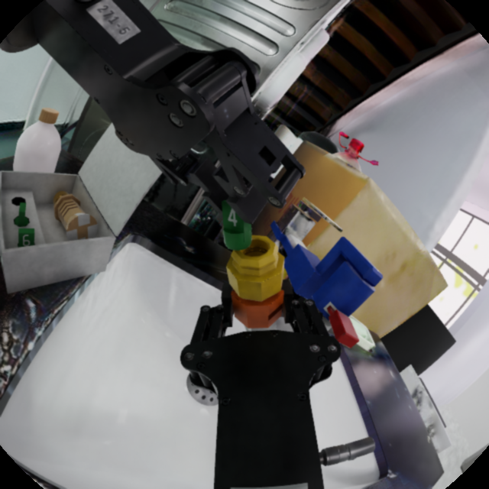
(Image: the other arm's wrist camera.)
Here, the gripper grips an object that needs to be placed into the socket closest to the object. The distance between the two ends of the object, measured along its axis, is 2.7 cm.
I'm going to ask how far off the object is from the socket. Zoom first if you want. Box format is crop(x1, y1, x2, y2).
crop(190, 180, 290, 280)
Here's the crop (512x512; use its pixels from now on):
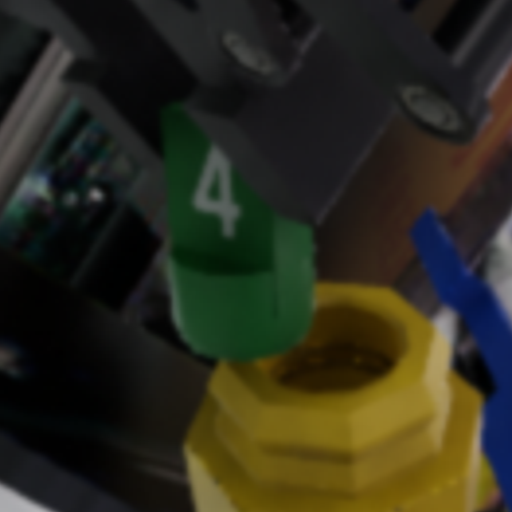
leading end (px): (246,333)

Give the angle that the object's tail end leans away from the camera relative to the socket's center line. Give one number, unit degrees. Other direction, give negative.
11

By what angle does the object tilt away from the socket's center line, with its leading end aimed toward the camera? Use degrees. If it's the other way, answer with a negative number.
11
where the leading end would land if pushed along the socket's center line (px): (249,359)
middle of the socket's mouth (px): (329,342)
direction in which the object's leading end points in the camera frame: [0.04, 0.90, 0.44]
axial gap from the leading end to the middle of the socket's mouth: 3.8 mm

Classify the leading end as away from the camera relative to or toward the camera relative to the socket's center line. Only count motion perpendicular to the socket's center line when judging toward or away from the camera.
toward

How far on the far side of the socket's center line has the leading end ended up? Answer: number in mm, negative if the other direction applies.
-1.8
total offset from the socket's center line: 9.9 mm
